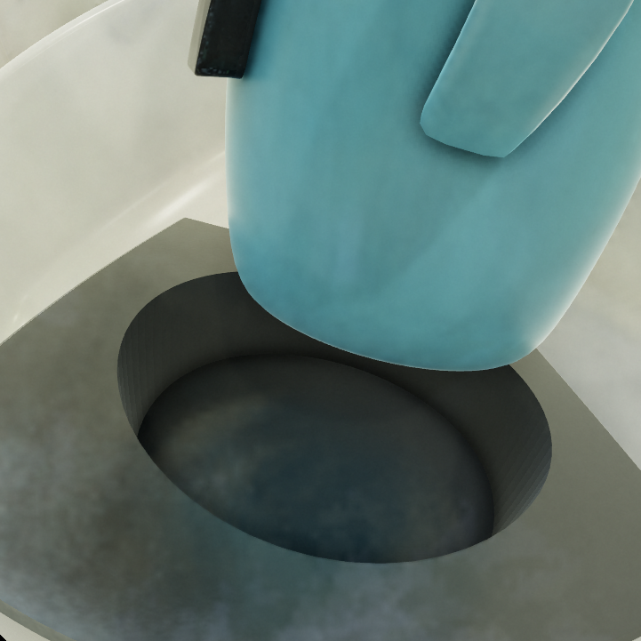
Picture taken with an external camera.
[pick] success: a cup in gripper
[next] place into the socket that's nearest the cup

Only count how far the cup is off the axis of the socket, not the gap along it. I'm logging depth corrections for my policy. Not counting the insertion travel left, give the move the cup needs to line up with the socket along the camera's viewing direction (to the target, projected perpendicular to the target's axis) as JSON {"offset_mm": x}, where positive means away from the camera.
{"offset_mm": -17.5}
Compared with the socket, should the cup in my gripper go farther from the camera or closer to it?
It should go closer to the camera.
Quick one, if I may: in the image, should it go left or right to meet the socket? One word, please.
left
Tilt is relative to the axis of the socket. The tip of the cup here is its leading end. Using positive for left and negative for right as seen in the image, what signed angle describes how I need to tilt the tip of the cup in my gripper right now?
3°
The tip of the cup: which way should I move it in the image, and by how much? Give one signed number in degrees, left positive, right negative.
3°
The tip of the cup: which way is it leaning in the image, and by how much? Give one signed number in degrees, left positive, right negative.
-3°
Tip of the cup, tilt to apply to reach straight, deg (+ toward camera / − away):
-6°
